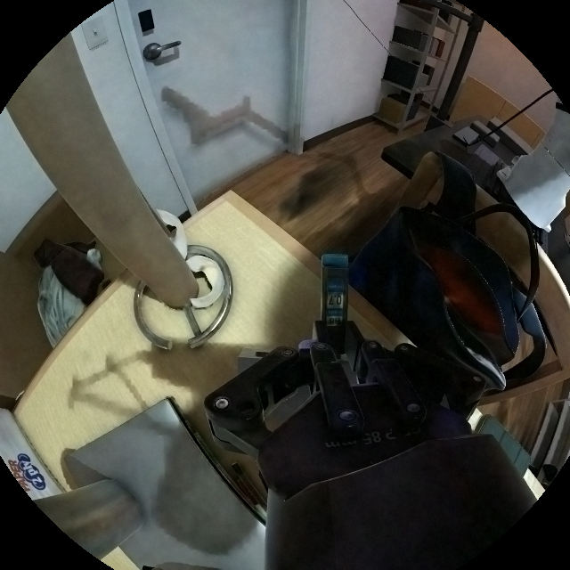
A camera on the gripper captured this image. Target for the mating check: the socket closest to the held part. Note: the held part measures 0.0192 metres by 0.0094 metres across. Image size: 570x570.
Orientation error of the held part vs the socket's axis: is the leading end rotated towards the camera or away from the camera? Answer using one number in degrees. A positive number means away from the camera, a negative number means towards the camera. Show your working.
If it were straight, the held part would be seen about 74° from end-on
It's seen about 72° from end-on
Its back end leans 74 - 72 = 2° towards the camera, so its leading end points away from the camera
Answer: 2
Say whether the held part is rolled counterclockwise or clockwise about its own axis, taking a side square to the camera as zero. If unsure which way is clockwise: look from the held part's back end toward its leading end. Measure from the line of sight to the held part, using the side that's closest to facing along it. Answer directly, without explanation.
counterclockwise
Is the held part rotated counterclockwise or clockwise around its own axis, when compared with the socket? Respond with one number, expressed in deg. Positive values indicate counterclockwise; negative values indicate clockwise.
-1
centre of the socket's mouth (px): (328, 356)
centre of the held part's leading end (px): (332, 353)
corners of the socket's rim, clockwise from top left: (312, 354), (340, 354), (344, 359), (314, 359)
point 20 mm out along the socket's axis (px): (330, 331)
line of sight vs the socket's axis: 73°
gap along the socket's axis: 3.2 mm
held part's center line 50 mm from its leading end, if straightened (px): (336, 287)
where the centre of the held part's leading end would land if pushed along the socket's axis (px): (332, 357)
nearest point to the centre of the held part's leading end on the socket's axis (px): (328, 352)
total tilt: 2°
